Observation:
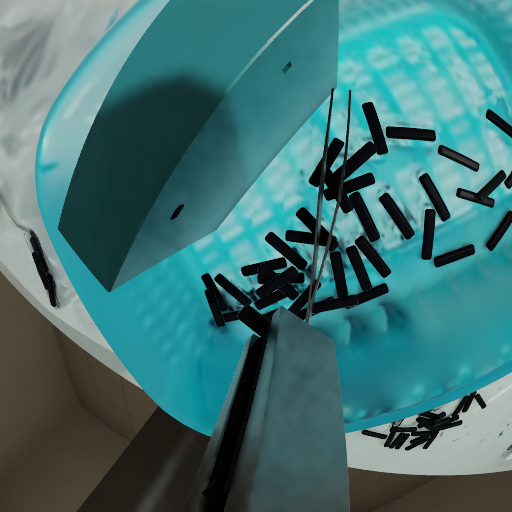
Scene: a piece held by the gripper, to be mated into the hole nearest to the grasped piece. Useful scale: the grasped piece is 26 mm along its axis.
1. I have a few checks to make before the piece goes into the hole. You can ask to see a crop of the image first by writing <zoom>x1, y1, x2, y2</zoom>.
<zoom>100, 150, 320, 370</zoom>
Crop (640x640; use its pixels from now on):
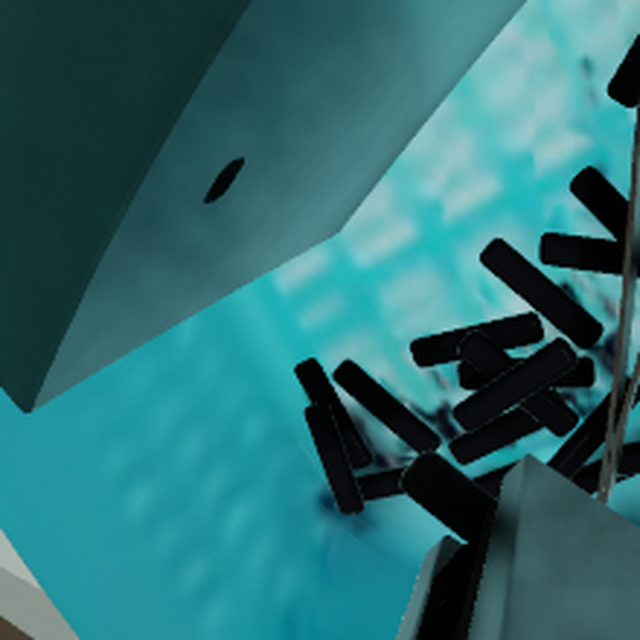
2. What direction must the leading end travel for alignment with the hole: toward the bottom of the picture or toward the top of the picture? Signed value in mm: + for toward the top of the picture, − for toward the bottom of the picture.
8.0
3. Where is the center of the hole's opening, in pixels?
(224,180)
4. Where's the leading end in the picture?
(410,464)
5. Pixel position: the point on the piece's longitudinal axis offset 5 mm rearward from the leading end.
(449,496)
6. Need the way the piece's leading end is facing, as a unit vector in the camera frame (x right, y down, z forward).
[-0.77, -0.63, 0.04]
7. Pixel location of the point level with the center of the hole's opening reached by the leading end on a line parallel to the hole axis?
(170,238)
